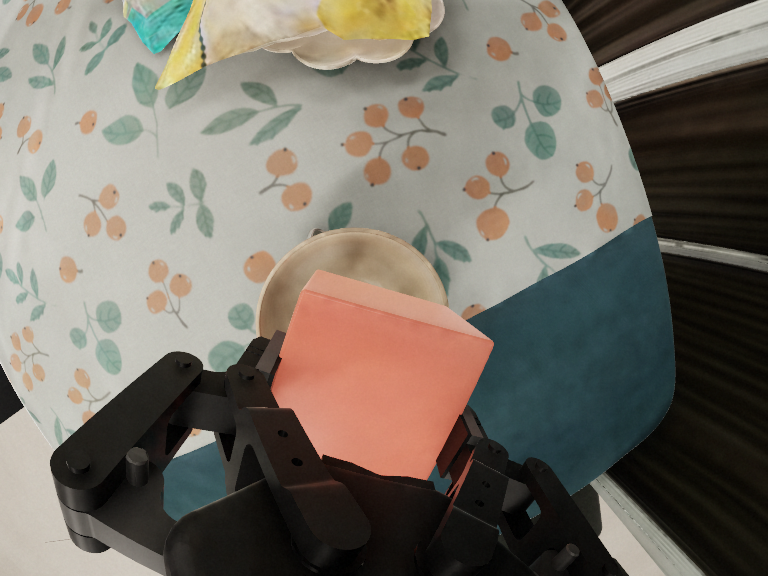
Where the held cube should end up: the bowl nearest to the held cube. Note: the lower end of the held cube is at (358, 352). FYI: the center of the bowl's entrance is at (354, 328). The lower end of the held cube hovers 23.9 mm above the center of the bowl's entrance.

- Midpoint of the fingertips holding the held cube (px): (363, 381)
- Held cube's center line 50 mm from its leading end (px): (363, 391)
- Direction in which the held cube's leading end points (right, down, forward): [-0.11, -0.15, 0.98]
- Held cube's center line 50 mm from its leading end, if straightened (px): (365, 394)
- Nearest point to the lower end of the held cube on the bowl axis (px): (356, 341)
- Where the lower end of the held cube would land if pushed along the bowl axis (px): (356, 338)
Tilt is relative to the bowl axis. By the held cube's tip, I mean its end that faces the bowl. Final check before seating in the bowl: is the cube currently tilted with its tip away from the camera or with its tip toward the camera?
It is tilted with its tip 2° away from the camera.
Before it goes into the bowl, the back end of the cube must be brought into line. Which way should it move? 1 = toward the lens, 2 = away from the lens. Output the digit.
2
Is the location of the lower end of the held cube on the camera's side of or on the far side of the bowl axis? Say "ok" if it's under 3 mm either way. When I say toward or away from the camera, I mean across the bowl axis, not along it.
Far side
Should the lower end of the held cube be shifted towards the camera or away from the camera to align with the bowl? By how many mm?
Towards, 6.0 mm
